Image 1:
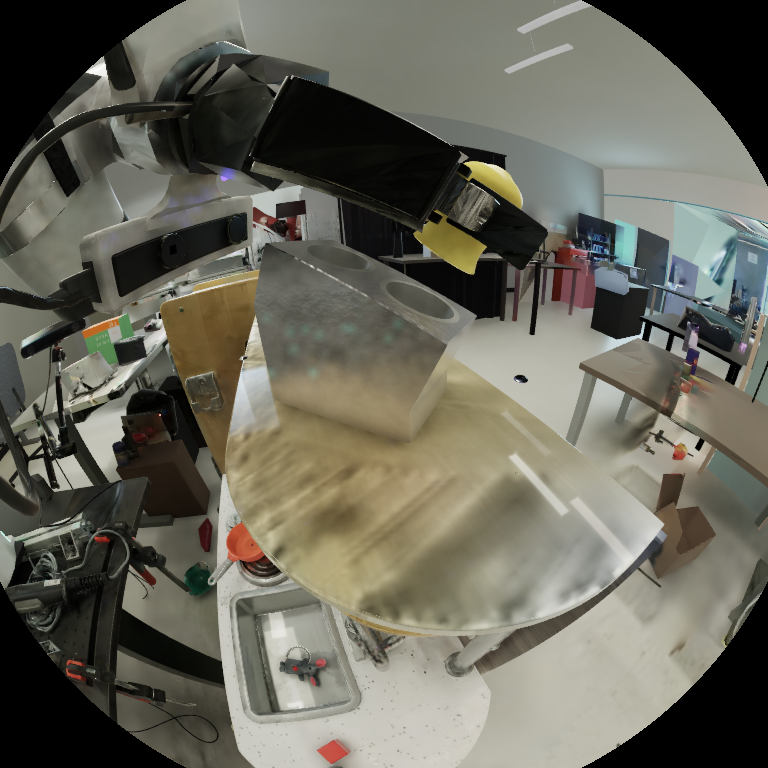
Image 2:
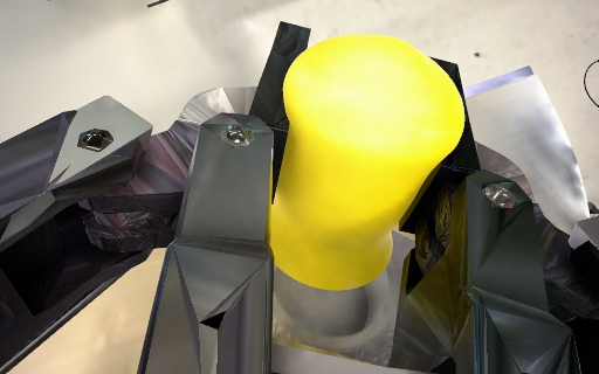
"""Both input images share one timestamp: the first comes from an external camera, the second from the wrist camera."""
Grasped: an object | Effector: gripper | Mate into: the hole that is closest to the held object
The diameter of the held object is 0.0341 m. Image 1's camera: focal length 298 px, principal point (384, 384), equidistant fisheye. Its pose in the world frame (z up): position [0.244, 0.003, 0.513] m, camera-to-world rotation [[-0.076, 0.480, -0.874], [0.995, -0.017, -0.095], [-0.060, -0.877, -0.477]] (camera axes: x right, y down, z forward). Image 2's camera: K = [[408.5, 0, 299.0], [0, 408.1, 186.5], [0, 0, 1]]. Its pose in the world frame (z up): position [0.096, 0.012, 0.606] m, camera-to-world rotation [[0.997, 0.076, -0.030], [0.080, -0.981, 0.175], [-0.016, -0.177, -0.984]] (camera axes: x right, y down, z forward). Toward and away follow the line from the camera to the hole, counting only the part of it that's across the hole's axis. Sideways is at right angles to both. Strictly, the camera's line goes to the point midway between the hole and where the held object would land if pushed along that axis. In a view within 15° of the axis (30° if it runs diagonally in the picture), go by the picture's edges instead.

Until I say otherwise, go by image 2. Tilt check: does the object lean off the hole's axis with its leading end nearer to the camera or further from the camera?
Nearer
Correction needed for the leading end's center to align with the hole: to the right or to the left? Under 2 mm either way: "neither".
Right
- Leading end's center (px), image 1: (443, 253)
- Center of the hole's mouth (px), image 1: (420, 299)
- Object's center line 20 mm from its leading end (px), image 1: (467, 219)
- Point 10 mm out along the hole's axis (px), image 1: (429, 280)
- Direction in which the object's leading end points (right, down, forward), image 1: [-0.49, 0.66, 0.57]
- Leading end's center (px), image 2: (325, 229)
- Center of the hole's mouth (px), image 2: (330, 275)
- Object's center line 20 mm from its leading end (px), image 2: (346, 173)
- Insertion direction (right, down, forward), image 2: [-0.14, 0.55, 0.82]
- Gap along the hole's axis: 23.8 mm
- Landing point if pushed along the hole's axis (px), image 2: (310, 267)
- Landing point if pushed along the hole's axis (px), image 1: (423, 296)
